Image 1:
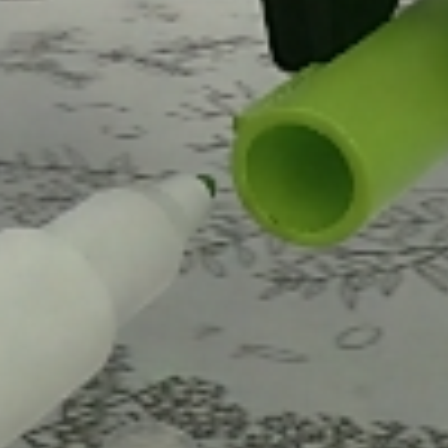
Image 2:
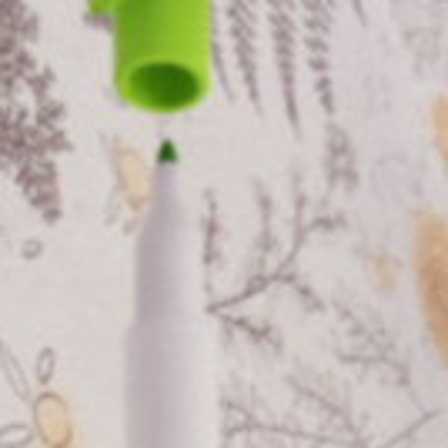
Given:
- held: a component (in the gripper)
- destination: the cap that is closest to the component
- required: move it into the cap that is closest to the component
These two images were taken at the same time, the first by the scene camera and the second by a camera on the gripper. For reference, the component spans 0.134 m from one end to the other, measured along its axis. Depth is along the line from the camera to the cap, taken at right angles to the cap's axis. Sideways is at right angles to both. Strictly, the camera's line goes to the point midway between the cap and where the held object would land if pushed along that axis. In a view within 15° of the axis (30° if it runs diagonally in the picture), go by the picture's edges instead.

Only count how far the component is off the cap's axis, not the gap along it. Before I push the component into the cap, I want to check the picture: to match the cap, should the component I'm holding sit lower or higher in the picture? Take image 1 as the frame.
lower
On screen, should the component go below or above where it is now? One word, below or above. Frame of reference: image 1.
below
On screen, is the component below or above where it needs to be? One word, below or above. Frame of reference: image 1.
above
